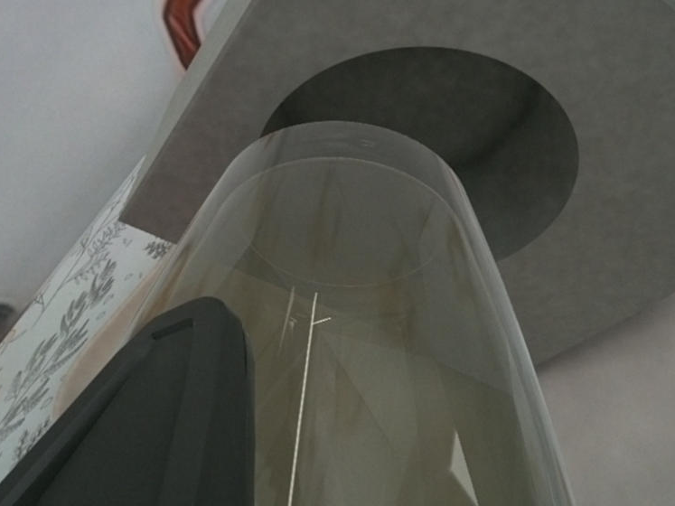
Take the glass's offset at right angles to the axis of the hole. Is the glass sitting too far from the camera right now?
Yes

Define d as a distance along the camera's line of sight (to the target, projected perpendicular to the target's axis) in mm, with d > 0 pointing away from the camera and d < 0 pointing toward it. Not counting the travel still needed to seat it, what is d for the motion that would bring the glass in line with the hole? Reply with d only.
-3

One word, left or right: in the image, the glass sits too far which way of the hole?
left

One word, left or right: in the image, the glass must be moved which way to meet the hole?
right
